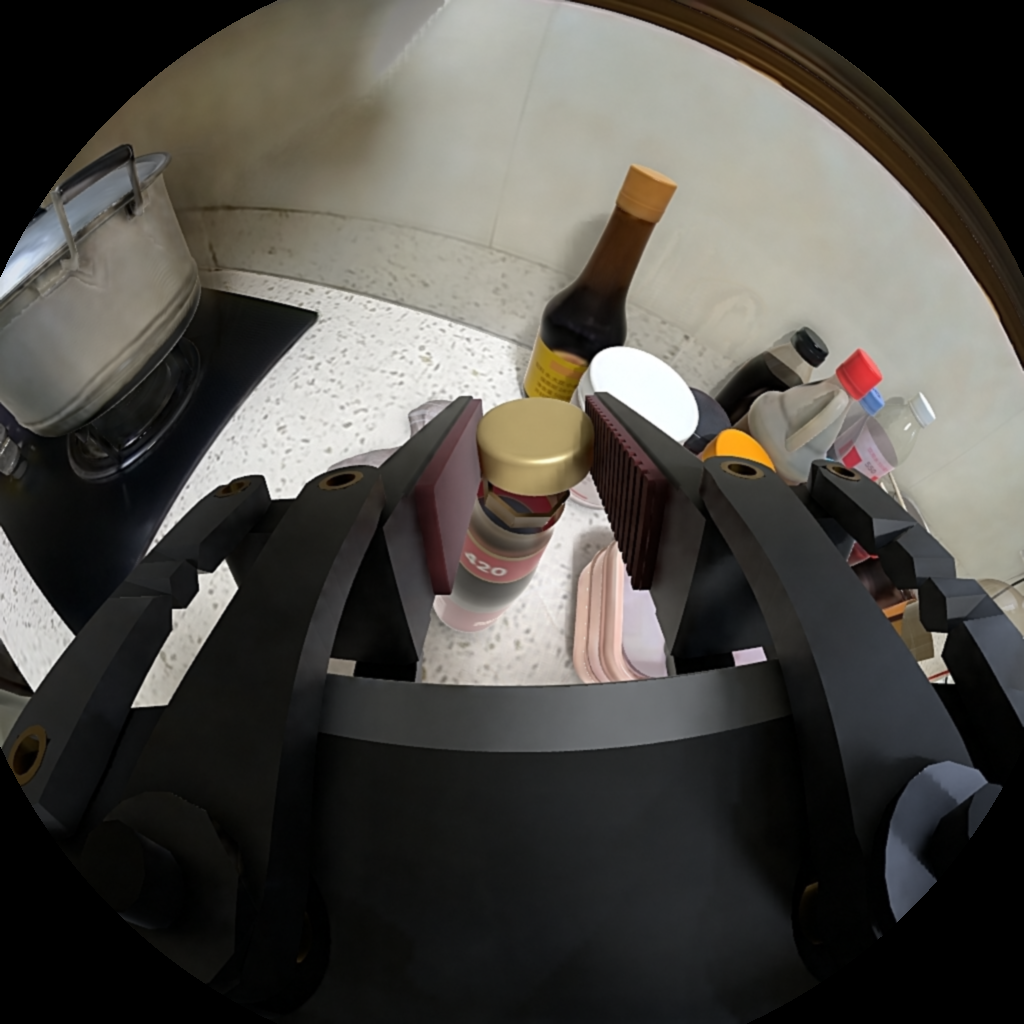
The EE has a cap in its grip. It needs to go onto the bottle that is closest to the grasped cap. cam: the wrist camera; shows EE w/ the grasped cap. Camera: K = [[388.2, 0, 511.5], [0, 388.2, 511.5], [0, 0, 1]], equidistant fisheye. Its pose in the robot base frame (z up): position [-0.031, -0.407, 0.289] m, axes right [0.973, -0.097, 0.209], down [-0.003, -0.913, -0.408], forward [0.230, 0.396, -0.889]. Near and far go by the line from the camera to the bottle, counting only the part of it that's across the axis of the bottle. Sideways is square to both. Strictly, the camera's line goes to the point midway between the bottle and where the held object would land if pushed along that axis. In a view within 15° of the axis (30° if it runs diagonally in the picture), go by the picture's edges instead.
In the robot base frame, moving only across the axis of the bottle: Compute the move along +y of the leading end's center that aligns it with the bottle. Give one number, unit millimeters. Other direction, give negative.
-1.9
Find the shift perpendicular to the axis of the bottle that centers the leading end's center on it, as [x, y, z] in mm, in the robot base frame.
[0.0, -1.9, 0.0]
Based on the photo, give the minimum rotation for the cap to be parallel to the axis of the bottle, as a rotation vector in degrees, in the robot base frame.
[21, 13, 0]
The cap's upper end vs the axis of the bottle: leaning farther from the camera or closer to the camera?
Farther
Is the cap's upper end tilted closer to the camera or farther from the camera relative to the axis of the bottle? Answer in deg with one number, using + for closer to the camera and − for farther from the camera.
-13
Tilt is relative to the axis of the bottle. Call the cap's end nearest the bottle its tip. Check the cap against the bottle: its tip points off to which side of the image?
Right
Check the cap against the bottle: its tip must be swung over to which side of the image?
Left
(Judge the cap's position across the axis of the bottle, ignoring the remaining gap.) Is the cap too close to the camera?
No.
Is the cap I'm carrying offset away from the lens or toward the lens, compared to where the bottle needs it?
It's offset away from the lens.
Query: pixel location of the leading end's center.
[535, 458]
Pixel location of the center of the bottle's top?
[528, 478]
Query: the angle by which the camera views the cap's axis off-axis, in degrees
52°
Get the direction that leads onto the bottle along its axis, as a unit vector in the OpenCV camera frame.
[-0.21, 0.41, 0.89]
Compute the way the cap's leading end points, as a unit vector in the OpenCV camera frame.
[0.06, 0.70, 0.71]
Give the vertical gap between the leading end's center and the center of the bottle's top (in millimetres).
9.4 mm
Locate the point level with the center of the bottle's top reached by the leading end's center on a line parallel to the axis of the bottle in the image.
[528, 473]
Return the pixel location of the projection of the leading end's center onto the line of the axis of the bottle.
[536, 463]
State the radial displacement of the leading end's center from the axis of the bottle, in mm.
1.9 mm
